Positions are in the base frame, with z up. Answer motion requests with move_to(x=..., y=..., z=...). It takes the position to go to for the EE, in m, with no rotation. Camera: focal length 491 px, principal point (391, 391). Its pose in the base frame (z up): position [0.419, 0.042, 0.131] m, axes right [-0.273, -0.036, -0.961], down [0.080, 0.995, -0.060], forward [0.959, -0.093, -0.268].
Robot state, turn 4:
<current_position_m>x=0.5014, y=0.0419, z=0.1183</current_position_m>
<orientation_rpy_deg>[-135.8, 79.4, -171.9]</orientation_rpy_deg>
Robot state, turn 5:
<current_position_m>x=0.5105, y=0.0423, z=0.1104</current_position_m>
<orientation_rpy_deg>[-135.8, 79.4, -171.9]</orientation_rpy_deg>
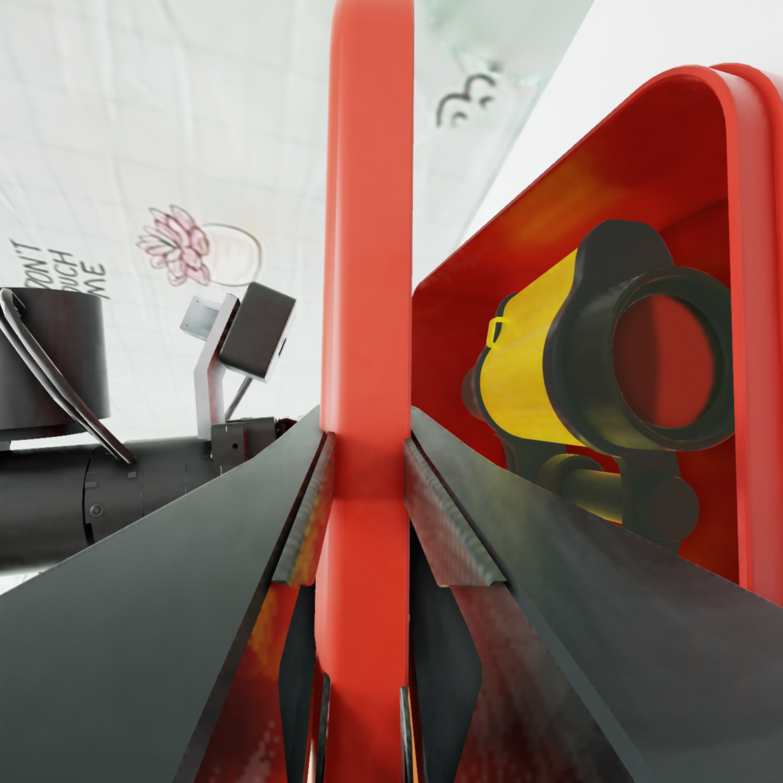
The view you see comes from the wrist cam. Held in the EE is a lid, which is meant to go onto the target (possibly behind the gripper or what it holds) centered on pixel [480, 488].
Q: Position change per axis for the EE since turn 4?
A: x=0.0091, y=0.0004, z=-0.0079
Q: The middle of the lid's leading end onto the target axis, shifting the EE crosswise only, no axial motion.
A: move_to(x=0.5018, y=0.0510, z=0.1104)
